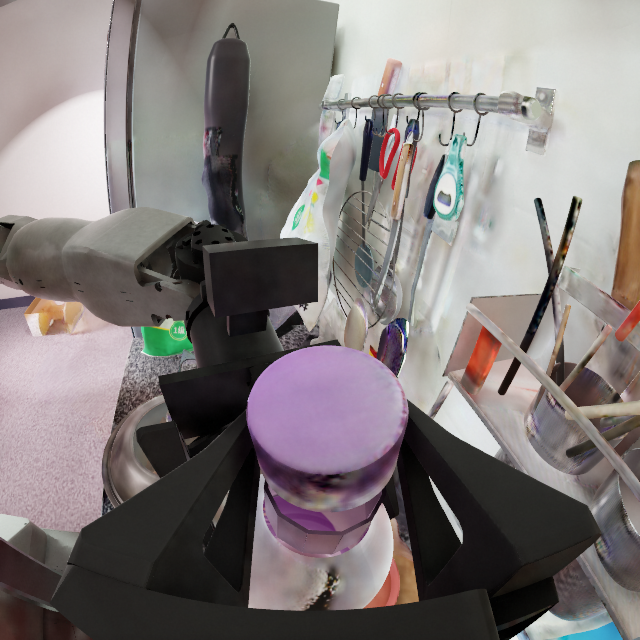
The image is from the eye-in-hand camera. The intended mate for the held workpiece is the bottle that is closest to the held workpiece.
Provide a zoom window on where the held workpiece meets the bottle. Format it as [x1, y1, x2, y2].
[210, 340, 430, 560]
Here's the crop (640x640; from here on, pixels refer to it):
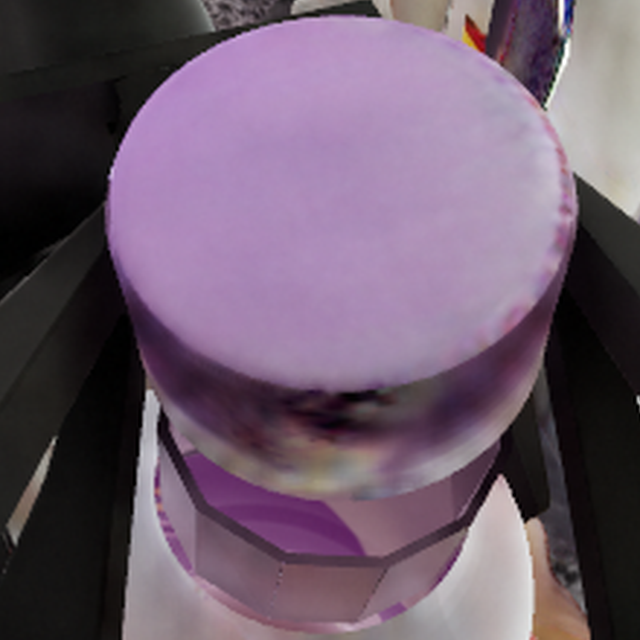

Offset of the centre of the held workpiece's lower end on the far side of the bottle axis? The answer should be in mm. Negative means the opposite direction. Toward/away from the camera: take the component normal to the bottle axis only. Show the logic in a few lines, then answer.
Bottom at (342, 309), bottle at (339, 405)
Gap along the axis ≈ 6.1 mm
Pushed straight on, it lands at (336, 336)
Its miss has a component of 66.8 px away from the camera
Scale that way ≈ 6.88 px/mm
Offset = 66.8 / 6.88 = 9.7 mm
So: 9.7

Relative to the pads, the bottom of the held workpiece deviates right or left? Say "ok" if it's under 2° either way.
ok

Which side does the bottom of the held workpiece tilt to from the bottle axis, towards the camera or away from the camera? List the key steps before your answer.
If it were straight, the held workpiece would be seen about 35° from end-on
It's seen about 28° from end-on
Its upper end leans 35 - 28 = 7° towards the camera, so its bottom points away from the camera
So: Away

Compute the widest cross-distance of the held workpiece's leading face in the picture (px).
407 px

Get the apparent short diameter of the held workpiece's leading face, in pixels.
349 px

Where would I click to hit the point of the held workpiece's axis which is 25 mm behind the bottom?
(340, 191)

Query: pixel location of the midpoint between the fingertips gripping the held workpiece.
(336, 222)

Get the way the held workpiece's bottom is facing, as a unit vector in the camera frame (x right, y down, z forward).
[0.02, 0.77, 0.64]

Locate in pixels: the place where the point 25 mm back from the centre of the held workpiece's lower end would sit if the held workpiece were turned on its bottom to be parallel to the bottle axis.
(372, 172)

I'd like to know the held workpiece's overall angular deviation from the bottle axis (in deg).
9°
